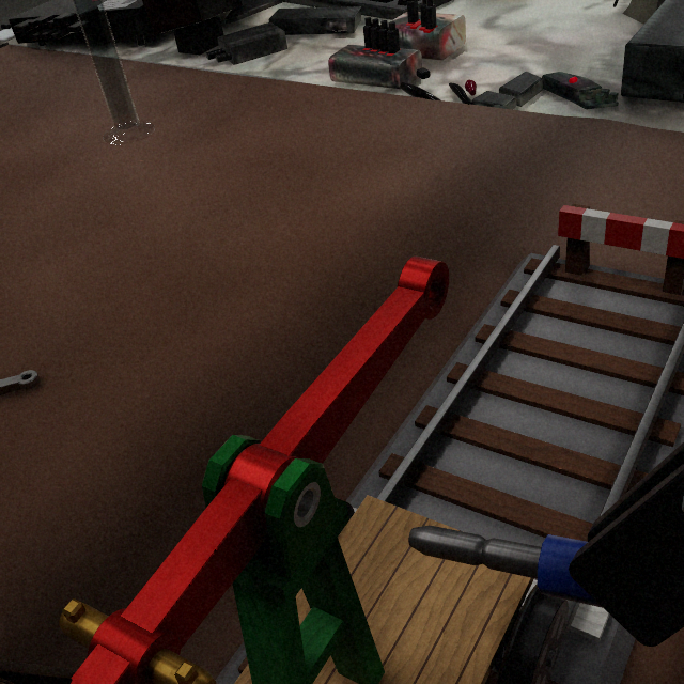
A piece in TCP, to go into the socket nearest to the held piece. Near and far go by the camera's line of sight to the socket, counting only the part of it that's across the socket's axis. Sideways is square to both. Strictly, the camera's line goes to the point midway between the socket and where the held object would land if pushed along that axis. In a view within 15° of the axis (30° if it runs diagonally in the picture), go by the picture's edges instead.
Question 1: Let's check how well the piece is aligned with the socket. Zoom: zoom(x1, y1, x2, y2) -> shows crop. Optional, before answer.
zoom(220, 324, 580, 684)
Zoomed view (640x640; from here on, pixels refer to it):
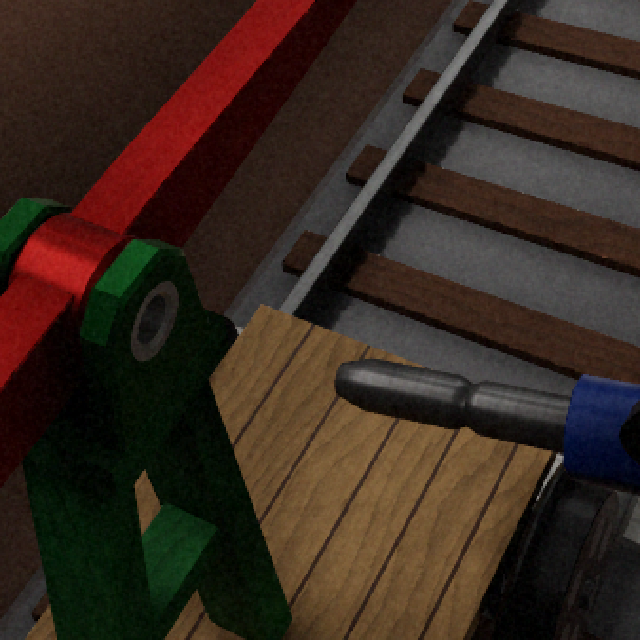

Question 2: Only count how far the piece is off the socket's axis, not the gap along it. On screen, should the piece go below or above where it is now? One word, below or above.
below

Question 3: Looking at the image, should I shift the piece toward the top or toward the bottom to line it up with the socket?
Shift it toward the bottom of the image.

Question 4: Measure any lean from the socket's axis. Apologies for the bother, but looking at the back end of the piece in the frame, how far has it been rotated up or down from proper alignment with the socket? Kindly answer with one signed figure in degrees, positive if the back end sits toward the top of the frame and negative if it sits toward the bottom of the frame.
+10°
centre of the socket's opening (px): (154, 321)
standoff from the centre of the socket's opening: 29.3 mm
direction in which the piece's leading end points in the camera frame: [-0.89, -0.08, 0.46]
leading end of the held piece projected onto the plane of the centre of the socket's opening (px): (160, 306)
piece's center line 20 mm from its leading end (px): (485, 408)
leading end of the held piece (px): (341, 378)
